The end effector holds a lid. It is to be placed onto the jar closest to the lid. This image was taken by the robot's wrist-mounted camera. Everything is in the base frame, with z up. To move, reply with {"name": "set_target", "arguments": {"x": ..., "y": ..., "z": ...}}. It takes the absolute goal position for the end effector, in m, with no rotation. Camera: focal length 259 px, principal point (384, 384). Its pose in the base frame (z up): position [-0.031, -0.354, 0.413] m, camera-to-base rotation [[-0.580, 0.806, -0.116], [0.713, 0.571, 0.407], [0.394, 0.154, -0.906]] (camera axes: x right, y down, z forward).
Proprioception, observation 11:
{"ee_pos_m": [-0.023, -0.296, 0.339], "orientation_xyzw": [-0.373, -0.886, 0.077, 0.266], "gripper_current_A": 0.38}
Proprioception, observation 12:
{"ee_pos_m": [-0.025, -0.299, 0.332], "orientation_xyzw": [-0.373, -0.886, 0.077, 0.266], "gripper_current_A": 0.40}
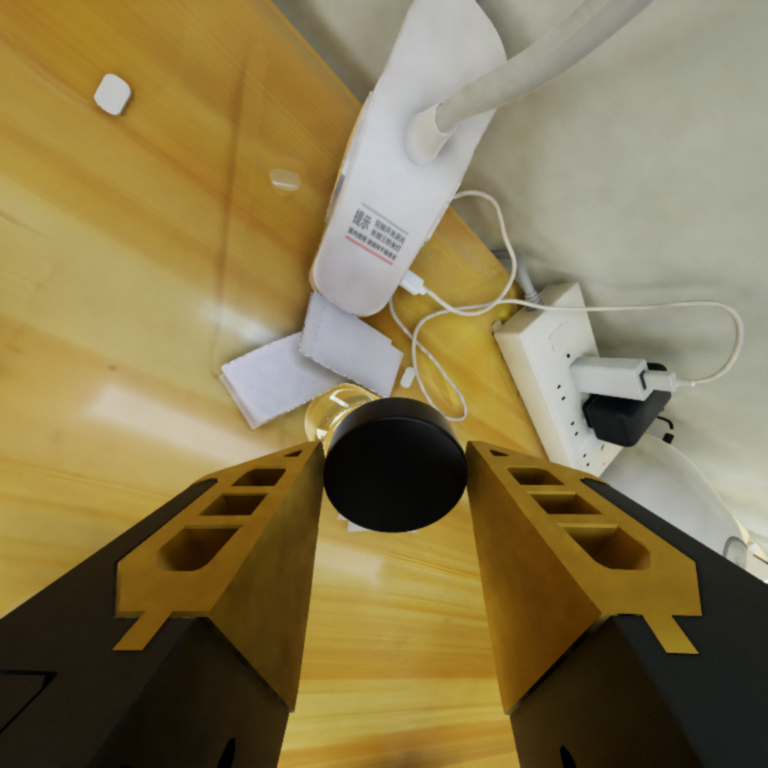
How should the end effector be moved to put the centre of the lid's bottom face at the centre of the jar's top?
{"name": "set_target", "arguments": {"x": -0.018, "y": -0.293, "z": 0.304}}
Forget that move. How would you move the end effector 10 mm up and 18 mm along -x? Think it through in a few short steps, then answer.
Now at [-0.025, -0.299, 0.332]
Move by [-0.018, 0.000, 0.010]
x: -0.025 - 0.018 = -0.043
y: -0.299 + 0.000 = -0.299
z: 0.332 + 0.010 = 0.342
=> {"name": "set_target", "arguments": {"x": -0.043, "y": -0.299, "z": 0.342}}
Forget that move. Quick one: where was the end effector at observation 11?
[-0.023, -0.296, 0.339]
